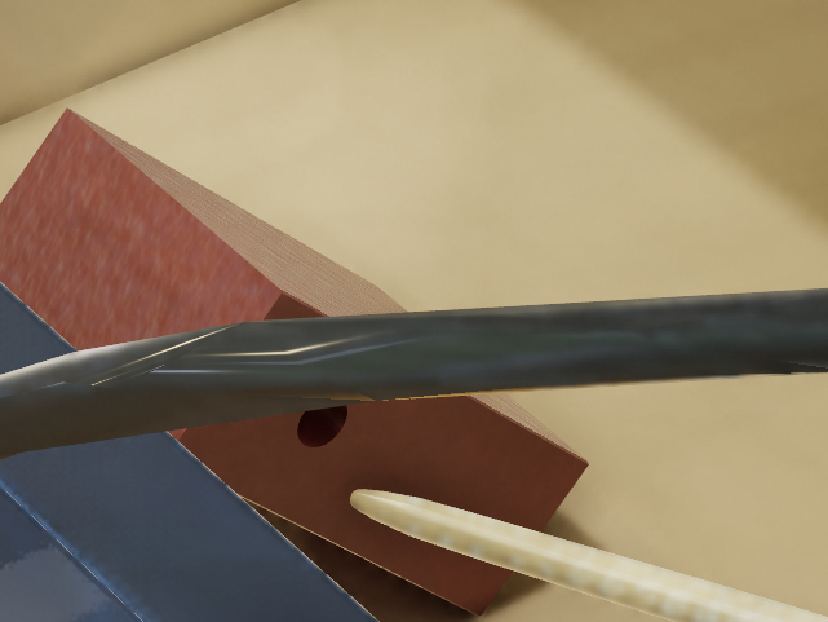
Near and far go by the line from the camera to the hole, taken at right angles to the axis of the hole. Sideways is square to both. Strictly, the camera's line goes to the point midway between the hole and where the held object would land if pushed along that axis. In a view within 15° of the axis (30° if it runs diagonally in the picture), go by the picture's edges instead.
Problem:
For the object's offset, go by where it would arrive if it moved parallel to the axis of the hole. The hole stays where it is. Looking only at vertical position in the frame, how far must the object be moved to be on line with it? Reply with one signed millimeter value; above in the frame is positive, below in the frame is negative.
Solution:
+4.7 mm

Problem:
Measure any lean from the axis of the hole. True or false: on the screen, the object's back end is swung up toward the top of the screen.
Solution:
True

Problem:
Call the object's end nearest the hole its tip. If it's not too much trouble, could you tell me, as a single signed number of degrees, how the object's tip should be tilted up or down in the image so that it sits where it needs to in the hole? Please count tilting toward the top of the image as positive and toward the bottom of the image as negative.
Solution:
+13°

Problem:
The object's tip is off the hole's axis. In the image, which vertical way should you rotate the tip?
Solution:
Up

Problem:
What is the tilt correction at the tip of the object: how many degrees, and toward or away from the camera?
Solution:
19° toward the camera

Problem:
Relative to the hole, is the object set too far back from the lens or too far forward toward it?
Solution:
Too far back from the lens, 7.1 mm.

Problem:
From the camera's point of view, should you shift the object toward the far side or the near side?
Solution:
The near side

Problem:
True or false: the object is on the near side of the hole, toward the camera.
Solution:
False
